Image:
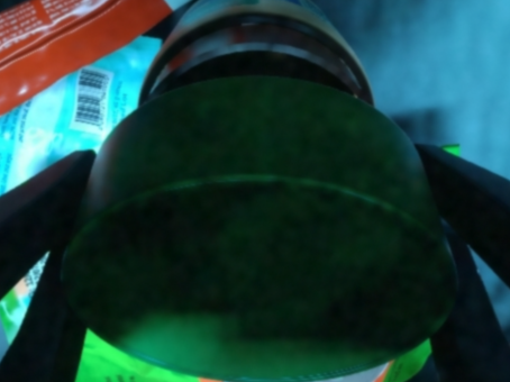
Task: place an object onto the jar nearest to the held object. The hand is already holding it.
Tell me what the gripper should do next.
Swing the object's tail end 19° towards the camera, pivoting on its leading end. Move the object 1 mm towards the camera. Then guide it straight on.
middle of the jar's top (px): (256, 167)
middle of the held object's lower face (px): (255, 205)
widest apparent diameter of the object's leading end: 333 px
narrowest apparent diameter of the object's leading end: 215 px
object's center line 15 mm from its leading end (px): (255, 274)
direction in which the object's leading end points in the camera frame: [0.04, -0.62, 0.78]
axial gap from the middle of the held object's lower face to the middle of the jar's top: 15 mm
